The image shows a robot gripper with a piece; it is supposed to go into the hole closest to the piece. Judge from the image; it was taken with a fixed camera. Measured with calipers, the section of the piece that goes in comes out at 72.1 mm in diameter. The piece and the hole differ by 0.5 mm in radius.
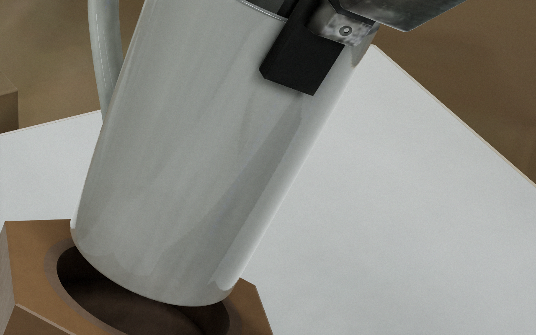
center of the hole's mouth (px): [144, 293]
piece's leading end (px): [152, 252]
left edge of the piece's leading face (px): [71, 217]
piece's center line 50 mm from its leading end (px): [199, 148]
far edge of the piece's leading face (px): [168, 215]
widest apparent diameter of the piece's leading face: 176 px
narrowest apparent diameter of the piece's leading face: 85 px
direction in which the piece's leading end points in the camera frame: [-0.39, 0.82, 0.42]
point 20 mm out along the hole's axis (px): [162, 251]
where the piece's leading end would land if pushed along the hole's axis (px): [139, 283]
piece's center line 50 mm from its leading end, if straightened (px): [198, 144]
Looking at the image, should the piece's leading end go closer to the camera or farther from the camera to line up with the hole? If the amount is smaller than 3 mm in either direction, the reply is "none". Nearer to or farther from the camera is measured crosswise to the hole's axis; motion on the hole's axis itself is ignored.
closer
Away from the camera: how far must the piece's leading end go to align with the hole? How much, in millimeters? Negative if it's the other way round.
-6.3
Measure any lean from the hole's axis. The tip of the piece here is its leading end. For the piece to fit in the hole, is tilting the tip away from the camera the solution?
No
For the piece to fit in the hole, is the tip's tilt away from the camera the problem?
Yes
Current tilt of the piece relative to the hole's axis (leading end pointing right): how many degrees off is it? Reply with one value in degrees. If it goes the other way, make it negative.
-1
